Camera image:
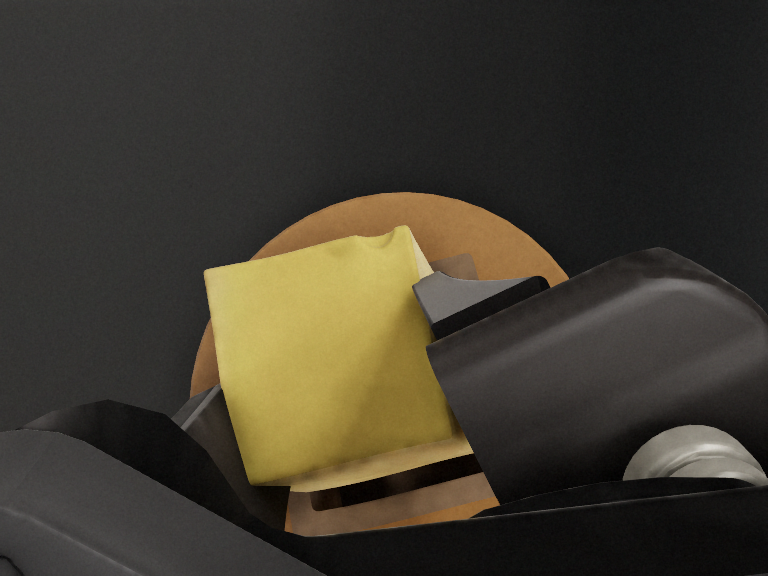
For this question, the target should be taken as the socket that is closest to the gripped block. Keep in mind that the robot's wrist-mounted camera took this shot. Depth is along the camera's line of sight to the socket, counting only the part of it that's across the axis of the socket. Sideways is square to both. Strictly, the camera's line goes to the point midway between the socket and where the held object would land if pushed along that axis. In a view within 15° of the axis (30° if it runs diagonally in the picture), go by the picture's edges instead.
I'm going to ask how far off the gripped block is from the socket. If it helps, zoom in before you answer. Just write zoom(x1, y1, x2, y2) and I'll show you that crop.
zoom(160, 146, 590, 576)
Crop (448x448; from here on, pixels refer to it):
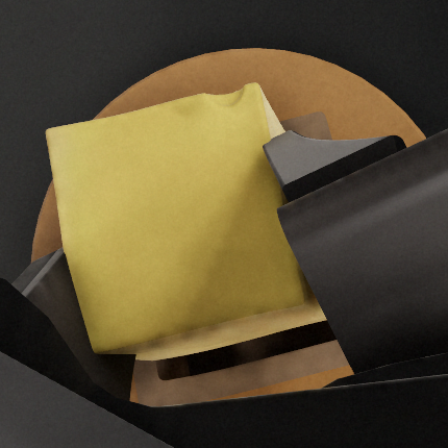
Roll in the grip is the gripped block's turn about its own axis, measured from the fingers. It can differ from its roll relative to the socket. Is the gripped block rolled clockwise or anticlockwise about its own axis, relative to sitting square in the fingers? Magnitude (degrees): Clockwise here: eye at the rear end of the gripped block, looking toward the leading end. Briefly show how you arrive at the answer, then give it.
Across its leading end, its midline runs from (203, 158) to (242, 342)
Square in the fingers, that would run from (187, 164) to (259, 336)
So it's rolled about 11° clockwise
Answer: Clockwise, 11 degrees
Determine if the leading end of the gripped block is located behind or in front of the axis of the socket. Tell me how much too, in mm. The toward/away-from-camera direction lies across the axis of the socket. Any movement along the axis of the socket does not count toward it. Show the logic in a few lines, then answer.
Leading end at (222, 247), socket at (235, 257)
Gap along the axis ≈ 0.6 mm
Pushed straight in, it lands at (223, 248)
Its miss has a component of 14.7 px away from the viewer
Scale that way ≈ 5.32 px/mm
Offset = 14.7 / 5.32 = 2.8 mm
Answer: Behind, 2.8 mm
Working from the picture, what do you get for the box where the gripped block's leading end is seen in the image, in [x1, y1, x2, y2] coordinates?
[119, 134, 336, 363]
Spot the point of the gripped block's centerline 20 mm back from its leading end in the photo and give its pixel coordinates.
(193, 230)
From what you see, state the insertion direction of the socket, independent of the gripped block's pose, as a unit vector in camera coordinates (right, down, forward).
[0.23, 0.25, 0.94]
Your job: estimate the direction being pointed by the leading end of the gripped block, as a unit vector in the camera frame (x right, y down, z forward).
[0.22, 0.25, 0.94]
